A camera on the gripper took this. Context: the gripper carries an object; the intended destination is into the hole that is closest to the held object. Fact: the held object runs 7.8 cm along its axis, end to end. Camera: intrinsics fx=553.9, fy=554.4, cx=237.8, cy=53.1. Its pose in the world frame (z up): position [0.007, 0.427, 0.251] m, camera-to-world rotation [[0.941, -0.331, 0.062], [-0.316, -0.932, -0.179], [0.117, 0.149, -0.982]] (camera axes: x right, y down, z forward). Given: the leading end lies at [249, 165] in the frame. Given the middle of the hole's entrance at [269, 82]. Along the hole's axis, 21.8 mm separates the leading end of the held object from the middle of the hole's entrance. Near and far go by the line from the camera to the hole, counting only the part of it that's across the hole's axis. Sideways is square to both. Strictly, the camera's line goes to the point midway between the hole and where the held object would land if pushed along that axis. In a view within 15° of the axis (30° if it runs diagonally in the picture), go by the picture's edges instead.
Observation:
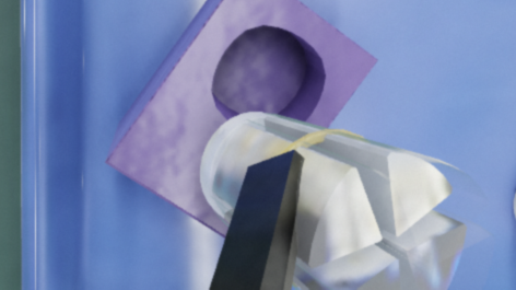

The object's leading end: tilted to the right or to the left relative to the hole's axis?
left

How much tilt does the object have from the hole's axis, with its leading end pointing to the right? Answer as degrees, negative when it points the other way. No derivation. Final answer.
-19

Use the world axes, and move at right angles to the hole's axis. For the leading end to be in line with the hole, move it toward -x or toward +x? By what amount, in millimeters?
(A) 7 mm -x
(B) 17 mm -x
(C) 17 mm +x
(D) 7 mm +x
C
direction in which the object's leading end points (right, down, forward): [-0.45, -0.08, 0.89]

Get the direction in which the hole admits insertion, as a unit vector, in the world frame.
[0.00, 0.00, -1.00]
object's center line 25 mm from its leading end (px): [289, 187]

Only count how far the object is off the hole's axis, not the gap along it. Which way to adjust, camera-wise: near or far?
Near.
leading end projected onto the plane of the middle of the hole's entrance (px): [241, 144]

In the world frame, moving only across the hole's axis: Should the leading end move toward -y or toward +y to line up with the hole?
+y

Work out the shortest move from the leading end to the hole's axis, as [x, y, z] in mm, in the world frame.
[17.1, 18.6, 0.0]

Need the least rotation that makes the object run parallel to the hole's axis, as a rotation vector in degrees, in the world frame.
[-3, -20, 0]
